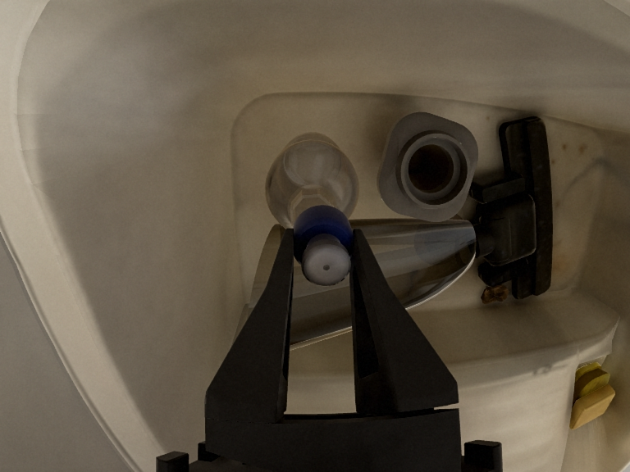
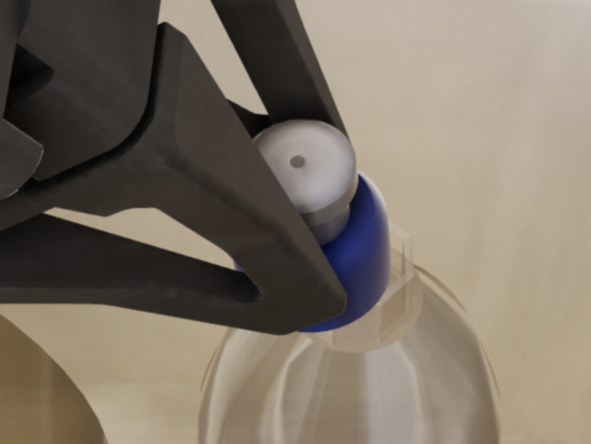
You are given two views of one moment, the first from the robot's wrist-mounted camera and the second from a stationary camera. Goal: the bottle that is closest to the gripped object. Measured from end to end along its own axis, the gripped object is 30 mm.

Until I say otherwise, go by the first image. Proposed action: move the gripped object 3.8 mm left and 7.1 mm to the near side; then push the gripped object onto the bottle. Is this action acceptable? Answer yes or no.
No. Swing the gripped object's rear end 5.2° to the near side, pivoting on its leading end. Then make that move, and guide it straight on.
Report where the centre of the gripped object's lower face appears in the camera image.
(321, 232)
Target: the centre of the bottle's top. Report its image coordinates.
(312, 215)
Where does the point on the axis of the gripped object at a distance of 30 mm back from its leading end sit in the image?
(326, 267)
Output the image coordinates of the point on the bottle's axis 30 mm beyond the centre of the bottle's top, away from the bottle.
(312, 240)
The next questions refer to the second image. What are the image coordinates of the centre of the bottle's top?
(355, 257)
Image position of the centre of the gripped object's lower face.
(314, 265)
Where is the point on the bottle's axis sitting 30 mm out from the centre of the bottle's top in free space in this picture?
(358, 151)
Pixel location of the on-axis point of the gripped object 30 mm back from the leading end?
(297, 161)
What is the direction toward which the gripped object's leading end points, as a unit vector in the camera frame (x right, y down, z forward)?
[0.09, 0.56, 0.83]
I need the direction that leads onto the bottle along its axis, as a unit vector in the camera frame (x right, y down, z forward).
[0.00, 0.58, 0.82]
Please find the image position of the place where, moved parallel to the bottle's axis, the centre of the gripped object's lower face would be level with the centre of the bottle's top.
(313, 276)
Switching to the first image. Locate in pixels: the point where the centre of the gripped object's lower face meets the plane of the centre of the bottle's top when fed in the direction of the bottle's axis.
(321, 230)
